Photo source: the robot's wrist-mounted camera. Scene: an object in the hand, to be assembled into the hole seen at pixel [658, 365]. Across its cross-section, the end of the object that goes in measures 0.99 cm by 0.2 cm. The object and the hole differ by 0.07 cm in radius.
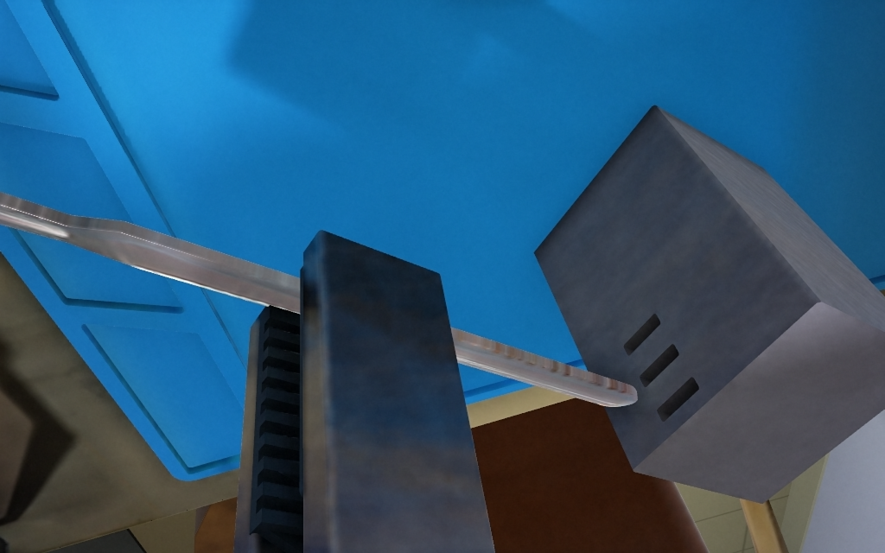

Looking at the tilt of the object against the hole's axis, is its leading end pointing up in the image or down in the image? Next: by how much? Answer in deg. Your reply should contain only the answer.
0 degrees
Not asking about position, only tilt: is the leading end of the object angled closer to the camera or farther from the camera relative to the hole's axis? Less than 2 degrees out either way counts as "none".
none
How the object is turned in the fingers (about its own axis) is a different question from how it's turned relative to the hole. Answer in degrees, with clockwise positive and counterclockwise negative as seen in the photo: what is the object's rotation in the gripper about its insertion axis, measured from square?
+18°
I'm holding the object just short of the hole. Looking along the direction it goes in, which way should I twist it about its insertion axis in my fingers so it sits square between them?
Counterclockwise
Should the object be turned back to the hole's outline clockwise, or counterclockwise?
counterclockwise
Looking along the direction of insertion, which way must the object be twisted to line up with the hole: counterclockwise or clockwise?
counterclockwise
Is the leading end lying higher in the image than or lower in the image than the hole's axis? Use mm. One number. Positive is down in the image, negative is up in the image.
9.2
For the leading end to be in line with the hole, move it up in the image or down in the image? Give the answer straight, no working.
up
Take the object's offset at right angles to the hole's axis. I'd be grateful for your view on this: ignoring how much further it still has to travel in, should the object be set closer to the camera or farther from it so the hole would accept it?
closer
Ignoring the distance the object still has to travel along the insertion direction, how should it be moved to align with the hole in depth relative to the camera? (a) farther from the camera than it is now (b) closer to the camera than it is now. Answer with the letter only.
b
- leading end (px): (630, 400)
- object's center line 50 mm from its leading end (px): (442, 342)
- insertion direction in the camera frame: [0.83, 0.30, 0.47]
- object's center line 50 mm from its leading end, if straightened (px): (440, 341)
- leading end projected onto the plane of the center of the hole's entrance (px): (639, 403)
